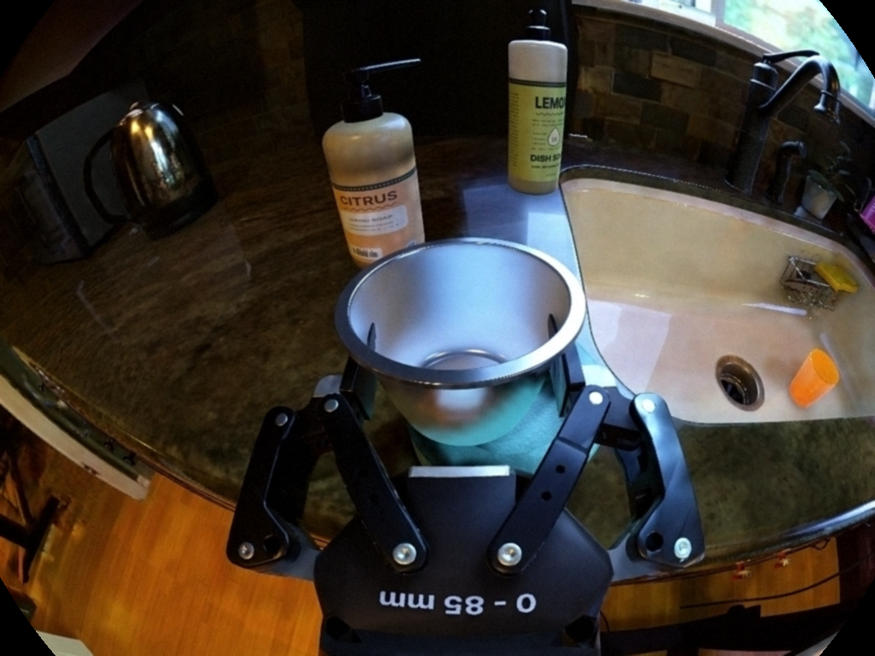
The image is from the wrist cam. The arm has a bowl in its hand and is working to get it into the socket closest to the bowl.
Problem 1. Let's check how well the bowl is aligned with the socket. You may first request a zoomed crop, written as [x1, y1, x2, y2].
[290, 250, 620, 580]
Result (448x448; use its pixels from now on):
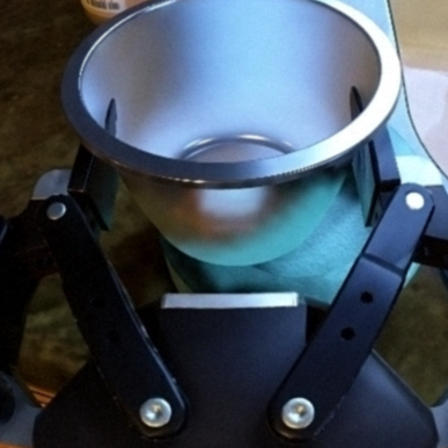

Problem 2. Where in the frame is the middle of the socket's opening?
(296, 190)

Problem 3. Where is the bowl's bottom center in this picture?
(238, 195)

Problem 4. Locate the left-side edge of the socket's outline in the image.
(204, 184)

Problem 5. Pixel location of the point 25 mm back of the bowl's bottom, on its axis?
(234, 143)

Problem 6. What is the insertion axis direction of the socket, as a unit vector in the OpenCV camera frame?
[0.08, 0.68, 0.73]

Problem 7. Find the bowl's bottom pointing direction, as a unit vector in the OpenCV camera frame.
[0.10, 0.78, 0.62]

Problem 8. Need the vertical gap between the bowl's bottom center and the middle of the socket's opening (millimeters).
6.6

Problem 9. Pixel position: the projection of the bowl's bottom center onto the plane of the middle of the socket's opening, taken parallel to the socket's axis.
(238, 205)

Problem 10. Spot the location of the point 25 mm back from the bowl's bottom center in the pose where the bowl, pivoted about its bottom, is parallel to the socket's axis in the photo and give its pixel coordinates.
(237, 152)

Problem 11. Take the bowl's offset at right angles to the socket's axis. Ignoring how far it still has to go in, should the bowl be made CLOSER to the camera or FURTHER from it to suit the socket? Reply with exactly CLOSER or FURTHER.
FURTHER

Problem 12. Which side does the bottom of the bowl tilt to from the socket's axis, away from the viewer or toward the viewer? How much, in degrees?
8.3 degrees toward

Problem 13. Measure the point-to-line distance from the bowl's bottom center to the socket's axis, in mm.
21.7
